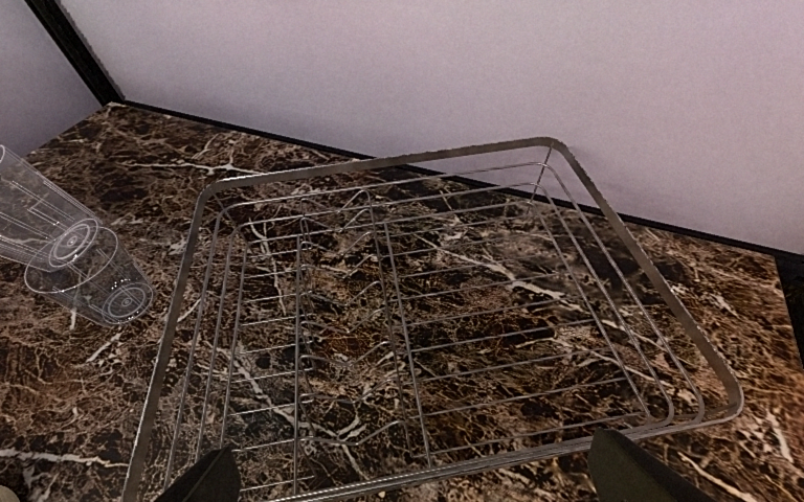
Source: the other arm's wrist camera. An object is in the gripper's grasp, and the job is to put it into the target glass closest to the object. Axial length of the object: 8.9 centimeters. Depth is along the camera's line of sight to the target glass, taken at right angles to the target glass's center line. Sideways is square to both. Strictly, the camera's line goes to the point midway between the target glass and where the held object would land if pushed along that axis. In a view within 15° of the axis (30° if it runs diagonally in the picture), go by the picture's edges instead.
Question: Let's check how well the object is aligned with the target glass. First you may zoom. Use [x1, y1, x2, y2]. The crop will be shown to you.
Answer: [0, 140, 220, 360]
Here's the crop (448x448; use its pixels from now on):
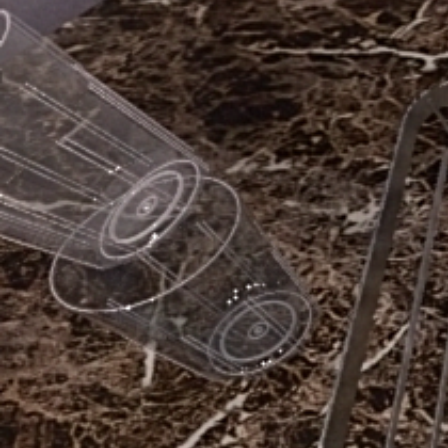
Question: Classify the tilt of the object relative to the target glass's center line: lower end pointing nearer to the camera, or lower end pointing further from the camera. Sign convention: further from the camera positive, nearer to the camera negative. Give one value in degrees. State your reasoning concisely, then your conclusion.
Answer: If it were straight, the object would be seen about 57° from end-on
It's seen about 67° from end-on
Its top leans 67 - 57 = 10° further from the camera, so its lower end points nearer to the camera
Final answer: -10
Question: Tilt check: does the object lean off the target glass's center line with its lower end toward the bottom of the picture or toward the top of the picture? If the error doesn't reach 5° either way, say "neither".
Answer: up
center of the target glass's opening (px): [147, 239]
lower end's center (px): [151, 208]
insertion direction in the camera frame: [0.04, 0.62, 0.79]
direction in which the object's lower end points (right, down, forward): [0.31, 0.50, 0.81]
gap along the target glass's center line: 13.3 mm
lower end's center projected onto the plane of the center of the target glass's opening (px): [170, 225]
